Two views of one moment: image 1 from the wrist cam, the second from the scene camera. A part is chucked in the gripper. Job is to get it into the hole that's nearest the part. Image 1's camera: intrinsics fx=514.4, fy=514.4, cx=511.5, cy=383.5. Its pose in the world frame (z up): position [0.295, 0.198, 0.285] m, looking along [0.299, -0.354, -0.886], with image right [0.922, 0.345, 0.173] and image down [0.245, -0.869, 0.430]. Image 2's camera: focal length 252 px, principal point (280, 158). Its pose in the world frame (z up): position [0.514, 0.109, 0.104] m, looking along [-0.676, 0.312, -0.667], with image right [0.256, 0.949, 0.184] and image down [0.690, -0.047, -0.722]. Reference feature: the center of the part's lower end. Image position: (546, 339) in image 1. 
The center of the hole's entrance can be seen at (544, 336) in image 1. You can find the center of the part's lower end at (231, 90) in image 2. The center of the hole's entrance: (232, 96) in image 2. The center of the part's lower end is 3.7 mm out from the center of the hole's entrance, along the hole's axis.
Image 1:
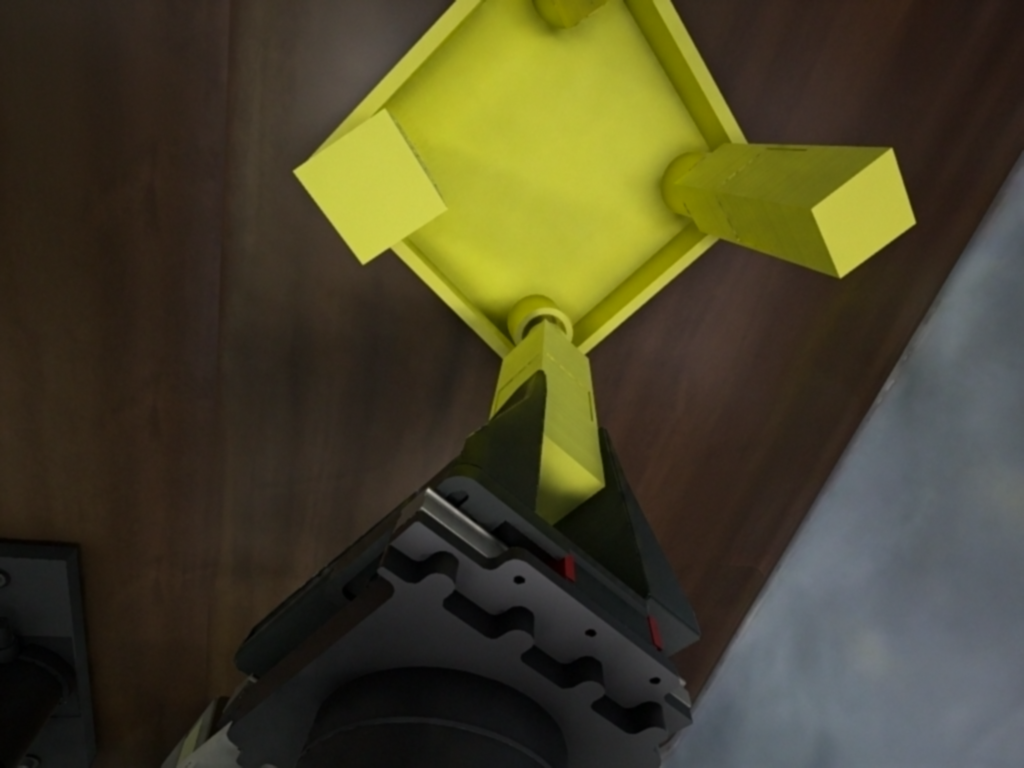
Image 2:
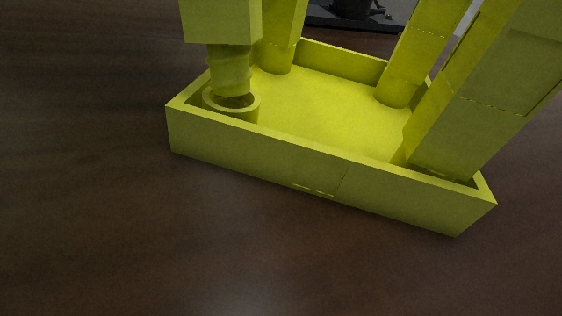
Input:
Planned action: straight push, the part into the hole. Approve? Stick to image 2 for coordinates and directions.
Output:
Not yet. Swing the part's rear end 8° right and 12° toward the camera, pivoting on its leading end. Then guide it straight in.
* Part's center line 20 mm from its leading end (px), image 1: (545, 354)
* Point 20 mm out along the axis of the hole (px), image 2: (234, 61)
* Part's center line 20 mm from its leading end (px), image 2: (228, 51)
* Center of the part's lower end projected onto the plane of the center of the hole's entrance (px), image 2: (231, 96)
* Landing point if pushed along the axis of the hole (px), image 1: (544, 337)

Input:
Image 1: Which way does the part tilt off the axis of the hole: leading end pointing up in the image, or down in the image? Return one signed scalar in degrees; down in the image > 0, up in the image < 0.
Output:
-1
